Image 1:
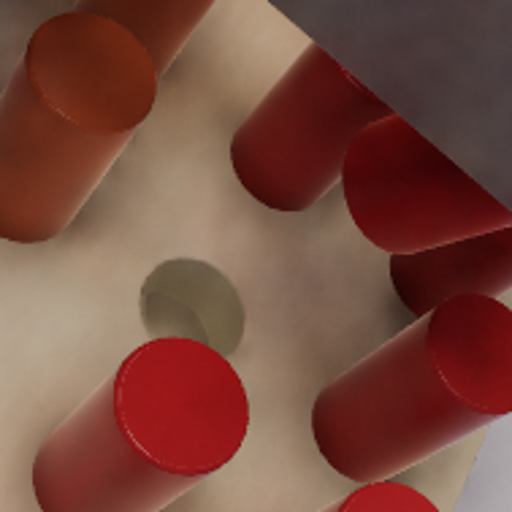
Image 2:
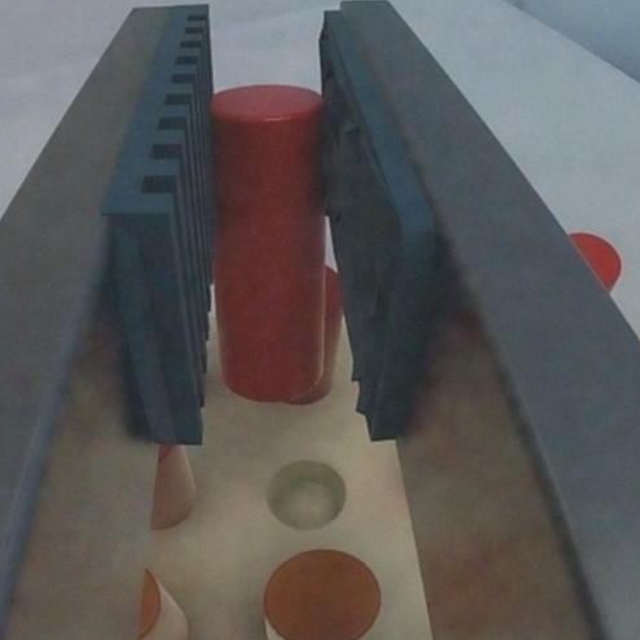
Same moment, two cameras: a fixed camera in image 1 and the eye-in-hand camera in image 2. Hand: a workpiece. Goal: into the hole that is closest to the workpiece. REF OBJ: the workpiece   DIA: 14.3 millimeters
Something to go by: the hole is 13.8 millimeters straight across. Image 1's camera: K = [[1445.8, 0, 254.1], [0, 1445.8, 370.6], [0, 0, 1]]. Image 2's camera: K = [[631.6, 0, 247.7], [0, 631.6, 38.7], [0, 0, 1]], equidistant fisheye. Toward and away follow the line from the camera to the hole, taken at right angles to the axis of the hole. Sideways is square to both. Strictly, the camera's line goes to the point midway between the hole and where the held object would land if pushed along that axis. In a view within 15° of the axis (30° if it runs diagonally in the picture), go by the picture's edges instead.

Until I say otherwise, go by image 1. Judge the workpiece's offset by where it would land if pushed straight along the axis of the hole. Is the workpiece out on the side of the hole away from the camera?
Yes
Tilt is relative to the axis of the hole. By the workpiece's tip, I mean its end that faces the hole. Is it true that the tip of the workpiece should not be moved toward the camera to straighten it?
Yes
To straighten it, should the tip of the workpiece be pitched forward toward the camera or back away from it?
The tip should be pitched back away from the camera.
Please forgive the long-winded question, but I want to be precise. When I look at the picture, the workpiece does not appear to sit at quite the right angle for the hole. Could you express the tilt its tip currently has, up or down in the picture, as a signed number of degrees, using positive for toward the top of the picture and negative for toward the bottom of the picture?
+17°
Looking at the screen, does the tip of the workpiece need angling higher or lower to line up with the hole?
Lower
